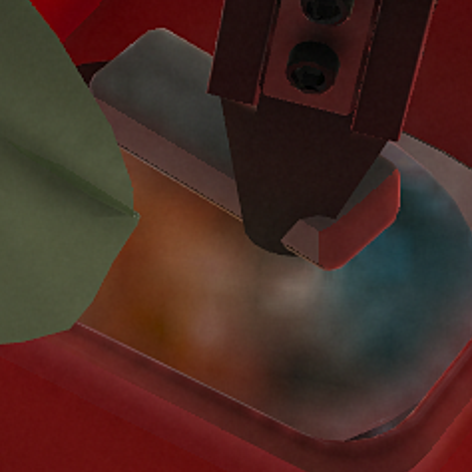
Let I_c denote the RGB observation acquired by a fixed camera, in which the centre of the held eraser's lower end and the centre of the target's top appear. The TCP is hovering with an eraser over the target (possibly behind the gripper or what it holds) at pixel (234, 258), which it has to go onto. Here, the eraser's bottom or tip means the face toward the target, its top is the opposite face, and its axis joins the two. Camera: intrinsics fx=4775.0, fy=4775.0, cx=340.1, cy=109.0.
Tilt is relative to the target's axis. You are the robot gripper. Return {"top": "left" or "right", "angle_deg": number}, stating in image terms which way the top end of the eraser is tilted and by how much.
{"top": "left", "angle_deg": 3.1}
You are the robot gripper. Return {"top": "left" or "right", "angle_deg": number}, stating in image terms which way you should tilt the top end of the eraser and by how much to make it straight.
{"top": "right", "angle_deg": 3.1}
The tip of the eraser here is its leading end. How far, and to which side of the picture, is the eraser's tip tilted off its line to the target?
3.1° to the right
